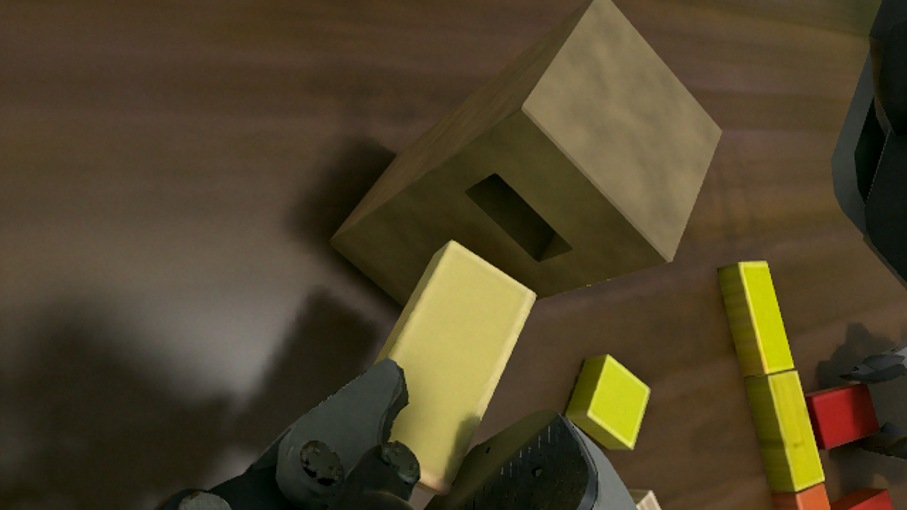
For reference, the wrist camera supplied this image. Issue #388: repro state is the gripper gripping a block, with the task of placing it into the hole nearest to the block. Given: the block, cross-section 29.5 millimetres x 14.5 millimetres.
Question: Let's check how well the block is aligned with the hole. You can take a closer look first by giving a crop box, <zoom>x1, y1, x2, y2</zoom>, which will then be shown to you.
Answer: <zoom>340, 120, 710, 490</zoom>
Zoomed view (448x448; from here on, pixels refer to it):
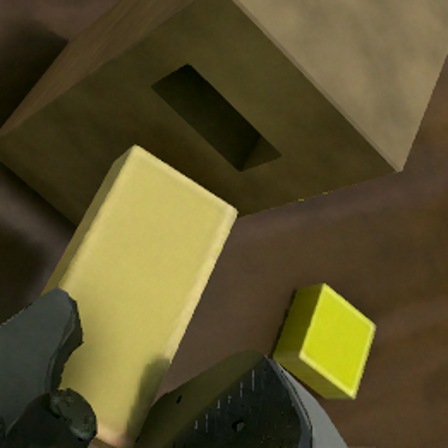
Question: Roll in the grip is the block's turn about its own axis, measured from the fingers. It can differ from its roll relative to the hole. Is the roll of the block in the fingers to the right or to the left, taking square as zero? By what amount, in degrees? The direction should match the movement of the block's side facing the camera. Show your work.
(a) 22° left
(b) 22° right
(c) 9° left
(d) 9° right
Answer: Across its leading end, its midline runs from (124, 151) to (226, 216)
Square in the fingers, that would run from (128, 148) to (221, 218)
So it's rolled about 9° to the left
Final answer: c
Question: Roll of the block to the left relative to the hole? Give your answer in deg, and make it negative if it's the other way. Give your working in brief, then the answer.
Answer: Across its leading end, its midline runs from (124, 151) to (226, 216)
Matched to the hole, that would run from (128, 148) to (220, 218)
So it's rolled about 10° to the left
Final answer: 10
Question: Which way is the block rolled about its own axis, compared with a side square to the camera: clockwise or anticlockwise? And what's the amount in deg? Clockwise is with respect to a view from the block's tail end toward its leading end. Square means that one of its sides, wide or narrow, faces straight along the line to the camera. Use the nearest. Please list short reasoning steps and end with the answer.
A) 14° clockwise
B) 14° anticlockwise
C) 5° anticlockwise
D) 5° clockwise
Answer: Across its leading end, its midline runs from (124, 151) to (226, 216)
Square to the camera, that would run from (120, 157) to (231, 212)
So it's rolled about 14° clockwise
Final answer: A
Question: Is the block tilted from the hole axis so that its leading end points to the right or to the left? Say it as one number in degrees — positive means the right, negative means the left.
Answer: -4
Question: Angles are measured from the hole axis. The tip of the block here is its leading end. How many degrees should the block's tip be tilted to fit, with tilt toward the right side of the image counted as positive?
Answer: 4°
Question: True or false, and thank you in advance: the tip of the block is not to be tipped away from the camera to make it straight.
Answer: False
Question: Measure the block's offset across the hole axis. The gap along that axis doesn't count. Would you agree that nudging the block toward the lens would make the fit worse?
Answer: No
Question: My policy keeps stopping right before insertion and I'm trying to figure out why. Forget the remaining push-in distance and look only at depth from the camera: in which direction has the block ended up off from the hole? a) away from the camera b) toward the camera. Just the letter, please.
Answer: a
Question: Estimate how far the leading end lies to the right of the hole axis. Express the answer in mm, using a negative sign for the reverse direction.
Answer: -0.4
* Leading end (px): (176, 184)
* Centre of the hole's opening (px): (215, 120)
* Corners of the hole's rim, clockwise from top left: (149, 86), (188, 62), (283, 156), (239, 172)
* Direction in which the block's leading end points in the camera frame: [0.43, -0.80, 0.43]
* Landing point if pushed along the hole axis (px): (191, 158)
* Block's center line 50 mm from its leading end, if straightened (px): (69, 364)
